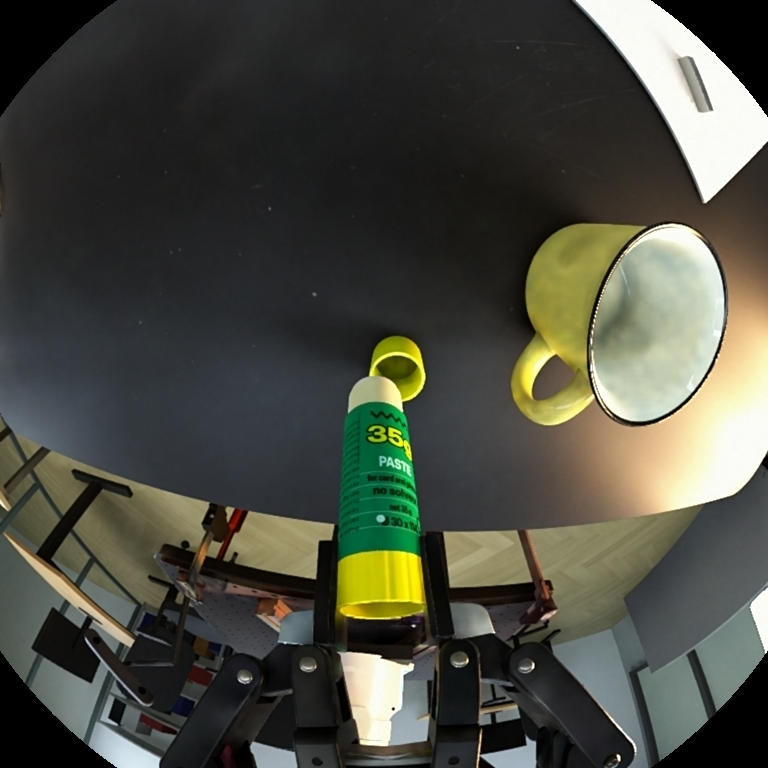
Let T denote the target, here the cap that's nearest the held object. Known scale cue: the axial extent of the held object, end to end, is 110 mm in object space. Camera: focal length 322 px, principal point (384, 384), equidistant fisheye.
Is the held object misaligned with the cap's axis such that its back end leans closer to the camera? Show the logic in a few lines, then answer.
If it were straight, the held object would be seen about 29° from end-on
It's seen about 39° from end-on
Its back end leans 39 - 29 = 10° farther from the camera, so its leading end points closer to the camera
So: No
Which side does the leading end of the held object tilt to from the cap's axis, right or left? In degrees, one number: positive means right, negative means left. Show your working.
Leading end at (374, 393)
50 mm back along its center line: (377, 468)
If it were straight, that would be at (368, 454)
The difference has a component of 9.4 px right
At about 2.43 px/mm, that's 9.4 / 2.43 = 3.9 mm
Its back end leans asin(3.9 / 50) = 4° that way, so its leading end points left
So: -4
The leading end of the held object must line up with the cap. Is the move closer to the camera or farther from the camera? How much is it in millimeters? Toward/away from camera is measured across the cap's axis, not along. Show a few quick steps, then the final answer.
Leading end at (374, 393), cap at (397, 378)
Gap along the axis ≈ 8.8 mm
Pushed straight in, it lands at (375, 386)
Its miss has a component of 9.2 px farther from the camera
Scale that way ≈ 1.61 px/mm
Offset = 9.2 / 1.61 = 5.7 mm
So: Closer, 5.7 mm
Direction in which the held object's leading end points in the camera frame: [-0.04, -0.61, 0.79]
